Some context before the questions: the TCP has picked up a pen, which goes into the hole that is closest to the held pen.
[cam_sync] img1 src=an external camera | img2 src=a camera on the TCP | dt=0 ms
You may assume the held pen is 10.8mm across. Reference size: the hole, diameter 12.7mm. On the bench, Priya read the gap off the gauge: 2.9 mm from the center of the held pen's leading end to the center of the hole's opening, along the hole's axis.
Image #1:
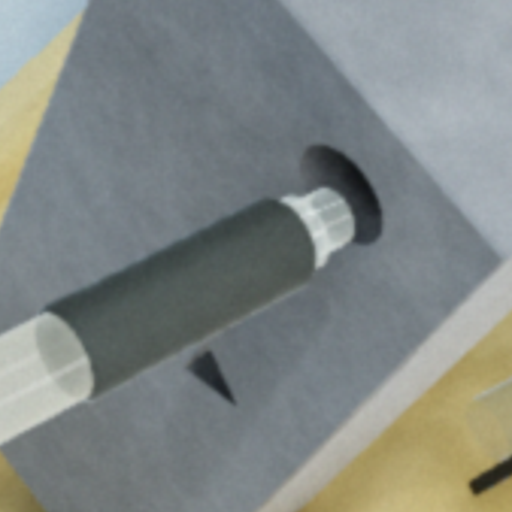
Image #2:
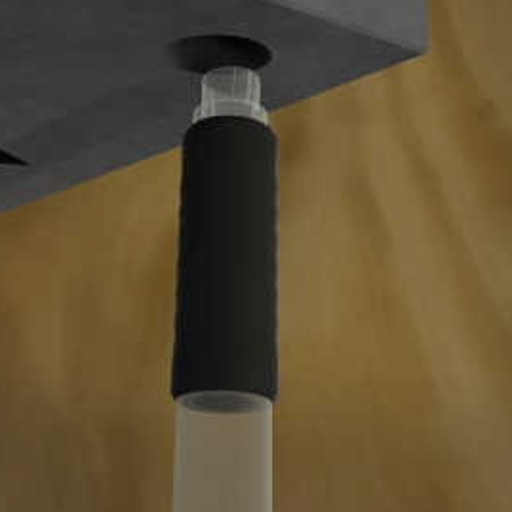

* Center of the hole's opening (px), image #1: (340, 194)
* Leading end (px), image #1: (333, 215)
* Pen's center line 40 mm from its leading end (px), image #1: (39, 368)
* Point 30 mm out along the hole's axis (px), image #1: (133, 337)
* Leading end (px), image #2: (231, 80)
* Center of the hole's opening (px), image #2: (217, 55)
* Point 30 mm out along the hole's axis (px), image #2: (210, 315)
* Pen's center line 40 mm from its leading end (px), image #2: (223, 432)
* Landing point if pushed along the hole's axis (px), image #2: (231, 57)
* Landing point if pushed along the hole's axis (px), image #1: (352, 202)
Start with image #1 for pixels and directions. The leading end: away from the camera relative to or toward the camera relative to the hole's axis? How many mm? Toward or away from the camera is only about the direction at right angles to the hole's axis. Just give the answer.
Toward, 1 mm
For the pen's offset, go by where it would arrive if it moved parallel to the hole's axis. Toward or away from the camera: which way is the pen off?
Toward the camera
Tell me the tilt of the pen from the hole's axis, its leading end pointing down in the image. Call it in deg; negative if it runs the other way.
6
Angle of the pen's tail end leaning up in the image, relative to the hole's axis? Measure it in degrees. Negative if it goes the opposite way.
6
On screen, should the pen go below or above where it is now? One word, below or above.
above
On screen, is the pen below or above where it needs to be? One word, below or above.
below
